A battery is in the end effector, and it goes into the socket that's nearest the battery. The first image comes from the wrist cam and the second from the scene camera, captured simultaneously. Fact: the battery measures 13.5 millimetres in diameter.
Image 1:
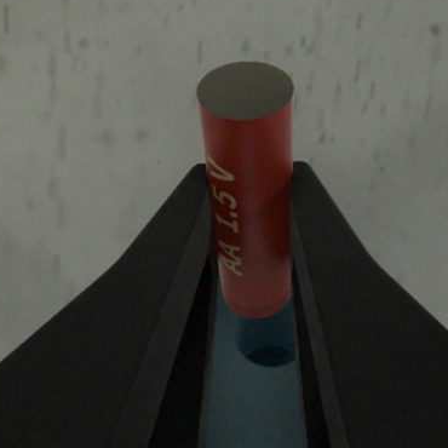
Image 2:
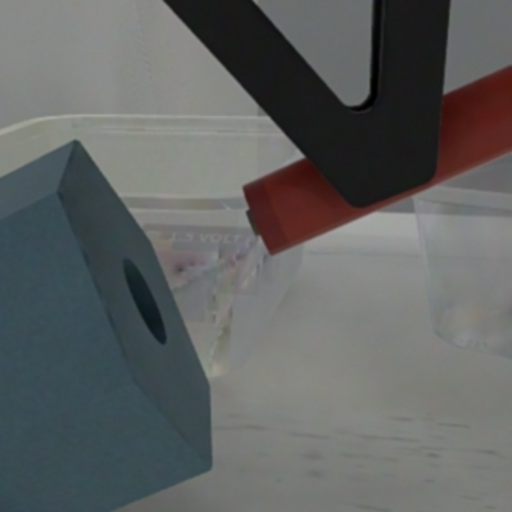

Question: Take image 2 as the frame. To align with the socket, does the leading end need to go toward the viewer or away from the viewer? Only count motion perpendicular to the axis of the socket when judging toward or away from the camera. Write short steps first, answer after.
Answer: Image 2: leading end at x=251, y=223, socket at x=145, y=300
Image 1: leading end at x=257, y=291, socket at x=271, y=330
Let g be the gap along the axis, d the offset away from image 2's camera, and s the offset downward in image 2
s ≈ -4.5 mm
In image 2 it looks 22.8 mm out along the axis: 0.98 g + 0.2 d = 22.8
In image 1 it looks -2.7 mm across the axis (right is positive): -0.99 d + 0.13 s = -2.7
Solving: g = 22.8 mm, d = 2.1 mm
Final answer: Toward
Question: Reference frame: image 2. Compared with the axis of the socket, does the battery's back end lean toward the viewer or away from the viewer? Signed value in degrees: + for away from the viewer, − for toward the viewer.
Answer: +1
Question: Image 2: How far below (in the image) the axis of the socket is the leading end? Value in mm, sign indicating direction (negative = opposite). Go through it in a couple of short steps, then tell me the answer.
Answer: Leading end at x=251, y=223, socket at x=145, y=300
Gap along the axis ≈ 22.8 mm
Pushed straight in, it lands at x=136, y=277
Its miss has a component of 24.9 px toward the top of the picture
Scale that way ≈ 5.53 px/mm
Offset = 24.9 / 5.53 = 4.5 mm
Final answer: -4.5
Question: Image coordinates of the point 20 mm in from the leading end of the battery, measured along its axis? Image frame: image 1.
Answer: x=253, y=225
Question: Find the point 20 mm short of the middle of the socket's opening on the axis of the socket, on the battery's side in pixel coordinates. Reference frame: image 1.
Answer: x=270, y=281
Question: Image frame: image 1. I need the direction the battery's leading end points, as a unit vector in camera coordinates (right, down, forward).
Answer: [0.04, 0.73, 0.69]
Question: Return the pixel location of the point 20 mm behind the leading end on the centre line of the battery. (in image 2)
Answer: x=357, y=176
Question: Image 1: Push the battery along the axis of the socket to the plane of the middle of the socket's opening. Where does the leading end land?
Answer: x=259, y=347
